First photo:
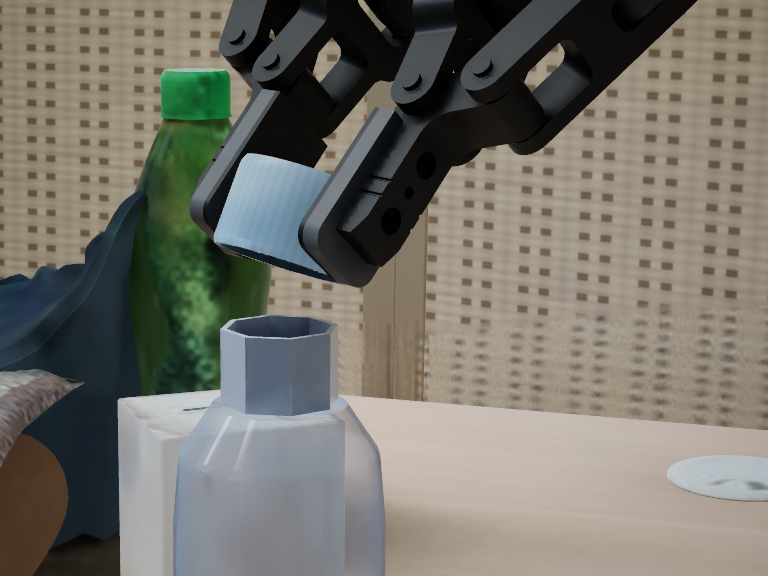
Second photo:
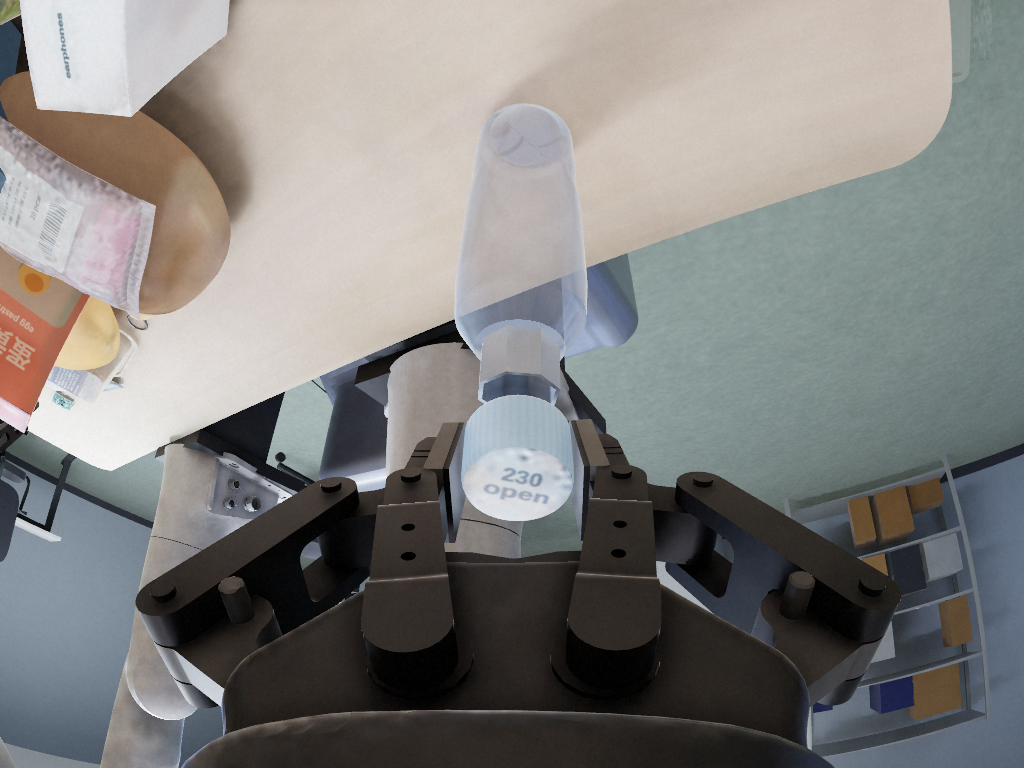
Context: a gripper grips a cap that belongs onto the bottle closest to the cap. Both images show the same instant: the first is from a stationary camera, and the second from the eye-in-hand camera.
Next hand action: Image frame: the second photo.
Swing the cap's rear end 22.3° away from the viewer, pivoting on its leading end. Then guide it straight on.
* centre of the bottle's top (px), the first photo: (279, 326)
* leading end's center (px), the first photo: (280, 263)
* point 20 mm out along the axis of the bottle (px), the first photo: (279, 244)
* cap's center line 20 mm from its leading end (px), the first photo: (305, 183)
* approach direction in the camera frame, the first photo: [-0.01, 0.98, 0.19]
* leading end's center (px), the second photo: (517, 435)
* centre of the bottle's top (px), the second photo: (518, 394)
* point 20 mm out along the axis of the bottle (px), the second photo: (516, 449)
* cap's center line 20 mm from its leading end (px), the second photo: (517, 481)
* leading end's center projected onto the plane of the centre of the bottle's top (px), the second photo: (518, 394)
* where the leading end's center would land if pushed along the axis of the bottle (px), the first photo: (280, 326)

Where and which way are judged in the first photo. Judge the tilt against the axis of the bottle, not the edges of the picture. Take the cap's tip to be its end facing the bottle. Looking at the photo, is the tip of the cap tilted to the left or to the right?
To the left.

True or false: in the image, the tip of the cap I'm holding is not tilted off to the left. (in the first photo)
False

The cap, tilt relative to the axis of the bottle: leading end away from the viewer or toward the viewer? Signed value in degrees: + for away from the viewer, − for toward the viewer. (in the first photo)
-14.0
